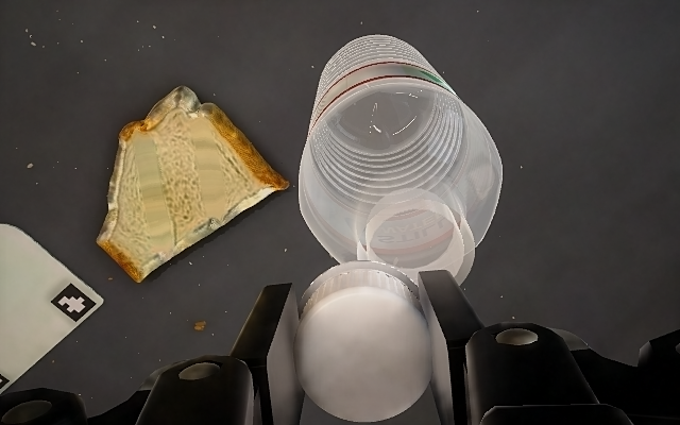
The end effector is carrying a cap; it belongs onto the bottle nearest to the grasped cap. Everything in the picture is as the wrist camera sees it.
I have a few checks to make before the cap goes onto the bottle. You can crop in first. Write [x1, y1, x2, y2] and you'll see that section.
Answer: [220, 115, 530, 425]
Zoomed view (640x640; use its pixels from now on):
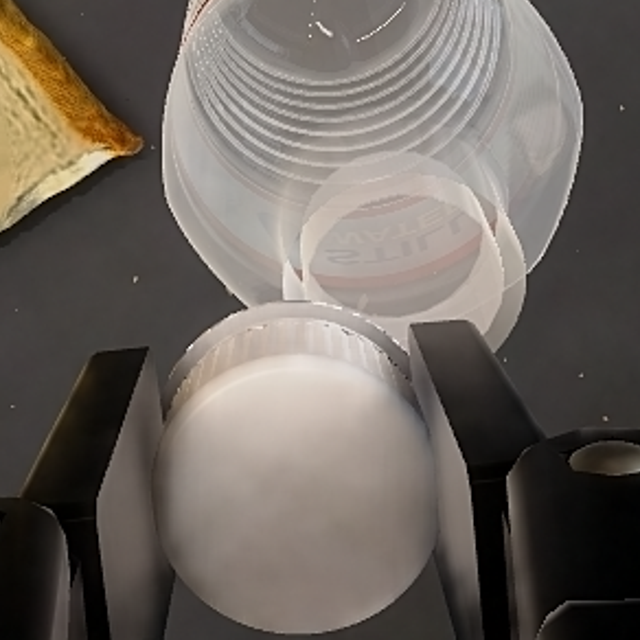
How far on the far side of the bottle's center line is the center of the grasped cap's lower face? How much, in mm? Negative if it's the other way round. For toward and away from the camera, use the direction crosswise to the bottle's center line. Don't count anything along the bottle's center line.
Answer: 4.5
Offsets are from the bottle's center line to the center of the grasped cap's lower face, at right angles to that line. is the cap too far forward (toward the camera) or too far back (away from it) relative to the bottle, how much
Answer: too far back, 4.5 mm
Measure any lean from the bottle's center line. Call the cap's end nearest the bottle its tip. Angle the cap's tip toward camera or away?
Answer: toward
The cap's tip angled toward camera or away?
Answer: away
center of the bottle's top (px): [404, 286]
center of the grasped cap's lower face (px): [295, 434]
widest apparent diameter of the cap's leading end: 279 px
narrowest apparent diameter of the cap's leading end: 265 px
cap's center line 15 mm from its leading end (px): [297, 494]
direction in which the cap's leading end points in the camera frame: [0.03, -0.16, 0.99]
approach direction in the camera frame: [0.01, -0.38, 0.93]
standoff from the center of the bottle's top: 19.6 mm
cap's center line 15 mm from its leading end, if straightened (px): [300, 530]
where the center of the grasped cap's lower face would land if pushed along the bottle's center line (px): [290, 338]
